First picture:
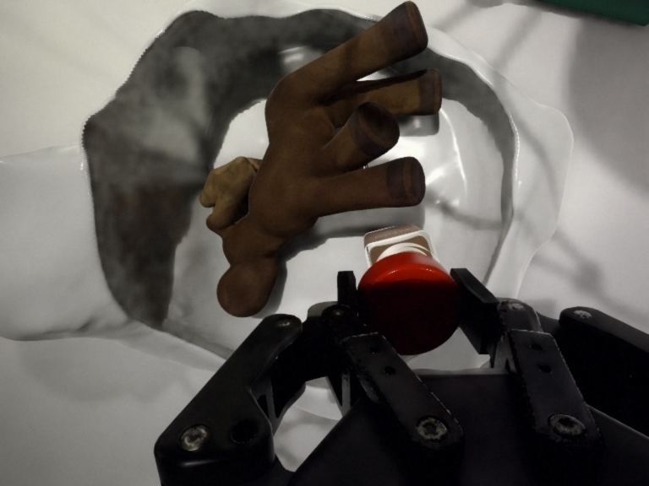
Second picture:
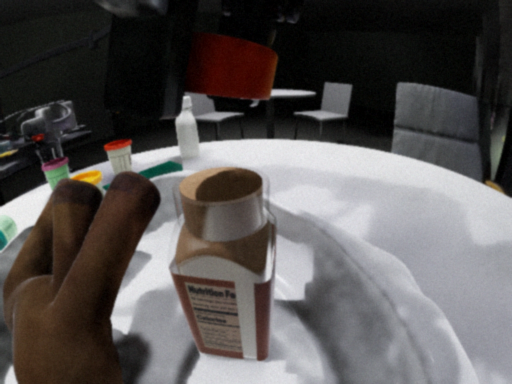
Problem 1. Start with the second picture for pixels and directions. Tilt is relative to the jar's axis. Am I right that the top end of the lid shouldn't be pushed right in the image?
Yes

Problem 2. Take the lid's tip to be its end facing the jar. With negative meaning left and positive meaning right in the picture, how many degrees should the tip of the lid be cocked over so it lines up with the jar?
12.2°

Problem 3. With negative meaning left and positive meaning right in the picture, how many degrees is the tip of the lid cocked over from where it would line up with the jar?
-12.2°

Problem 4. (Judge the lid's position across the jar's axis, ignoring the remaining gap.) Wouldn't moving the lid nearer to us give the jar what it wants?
No

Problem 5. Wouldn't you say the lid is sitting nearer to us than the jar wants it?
Yes

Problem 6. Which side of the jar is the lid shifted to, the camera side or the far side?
The camera side, 5.9 mm.

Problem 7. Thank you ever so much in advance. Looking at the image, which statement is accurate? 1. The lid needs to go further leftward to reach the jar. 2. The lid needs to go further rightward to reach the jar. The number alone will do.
2

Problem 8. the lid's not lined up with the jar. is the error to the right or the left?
to the left
